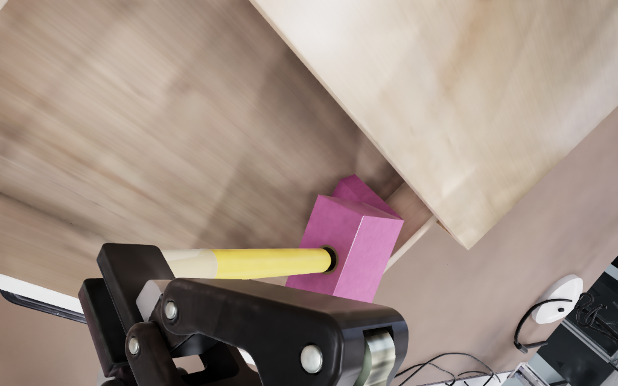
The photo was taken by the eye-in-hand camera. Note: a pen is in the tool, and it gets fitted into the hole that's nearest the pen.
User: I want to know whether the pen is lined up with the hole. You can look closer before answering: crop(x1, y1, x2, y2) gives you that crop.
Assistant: crop(250, 210, 350, 310)
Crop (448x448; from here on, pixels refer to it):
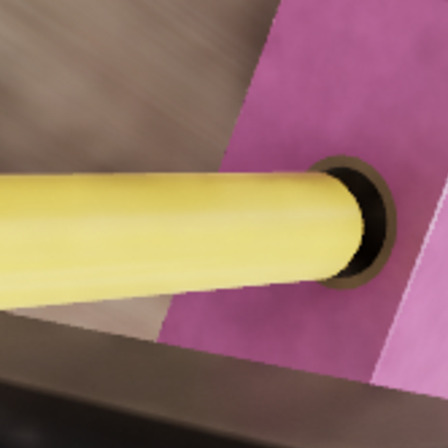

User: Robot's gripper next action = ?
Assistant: It's lined up and straight, so slide it straight in.

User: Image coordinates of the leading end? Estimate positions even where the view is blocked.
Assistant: [327, 225]

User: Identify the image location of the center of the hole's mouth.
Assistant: [340, 222]

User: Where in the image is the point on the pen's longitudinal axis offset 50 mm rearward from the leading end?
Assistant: [96, 240]

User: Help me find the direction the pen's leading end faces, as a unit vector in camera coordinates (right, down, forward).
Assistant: [0.58, 0.09, 0.81]

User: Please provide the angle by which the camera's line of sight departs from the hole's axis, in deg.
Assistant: 34 deg

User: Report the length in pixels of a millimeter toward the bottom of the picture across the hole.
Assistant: 7.1

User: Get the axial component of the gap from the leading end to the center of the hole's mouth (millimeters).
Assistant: 3.9 mm

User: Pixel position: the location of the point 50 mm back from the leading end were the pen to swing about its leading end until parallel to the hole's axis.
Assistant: [93, 236]

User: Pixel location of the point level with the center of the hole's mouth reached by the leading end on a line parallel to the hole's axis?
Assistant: [343, 224]
